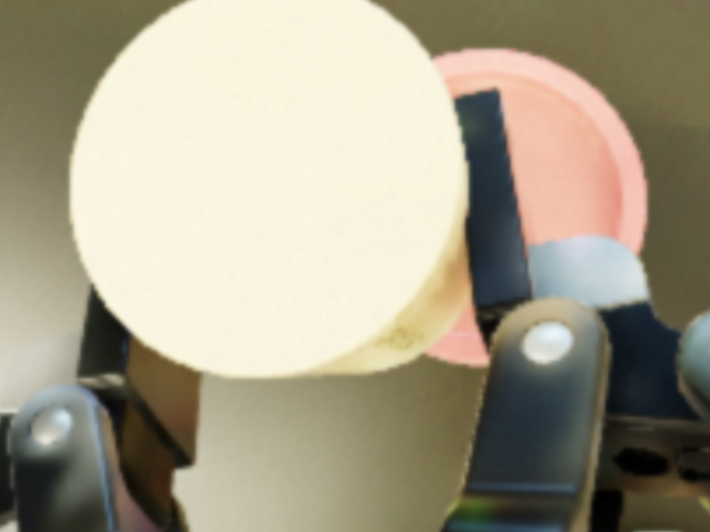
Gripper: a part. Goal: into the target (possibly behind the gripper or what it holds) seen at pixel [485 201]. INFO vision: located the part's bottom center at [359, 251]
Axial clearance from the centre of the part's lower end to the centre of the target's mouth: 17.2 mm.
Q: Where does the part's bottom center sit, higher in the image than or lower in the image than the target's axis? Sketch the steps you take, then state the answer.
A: Bottom at [359, 251], target at [485, 201]
Gap along the axis ≈ 17.2 mm
Pushed straight in, it lands at [373, 265]
Its miss has a component of 61.2 px down in the image
Scale that way ≈ 5.89 px/mm
Offset = 61.2 / 5.89 = 10.4 mm
Final answer: lower
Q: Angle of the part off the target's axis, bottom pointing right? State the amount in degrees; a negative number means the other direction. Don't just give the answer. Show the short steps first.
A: Bottom at [359, 251]
50 mm back along its center line: [260, 174]
If it were straight, that would be at [295, 185]
The difference has a component of 34.8 px left
At about 8.74 px/mm, that's 34.8 / 8.74 = 4.0 mm
Its tail end leans asin(4.0 / 50) = 5° that way, so its bottom points right
Final answer: 5
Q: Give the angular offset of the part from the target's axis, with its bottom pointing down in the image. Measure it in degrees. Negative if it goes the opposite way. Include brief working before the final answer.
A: Bottom at [359, 251]
50 mm back along its center line: [260, 174]
If it were straight, that would be at [295, 185]
The difference has a component of 12.6 px up in the image
At about 8.74 px/mm, that's 12.6 / 8.74 = 1.4 mm
Its tail end leans asin(1.4 / 50) = 2° that way, so its bottom points down in the image
Final answer: 2
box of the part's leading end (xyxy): [242, 133, 480, 372]
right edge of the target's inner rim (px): [622, 196]
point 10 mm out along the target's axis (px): [483, 189]
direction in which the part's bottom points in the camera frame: [0.21, 0.35, 0.91]
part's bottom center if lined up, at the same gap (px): [481, 180]
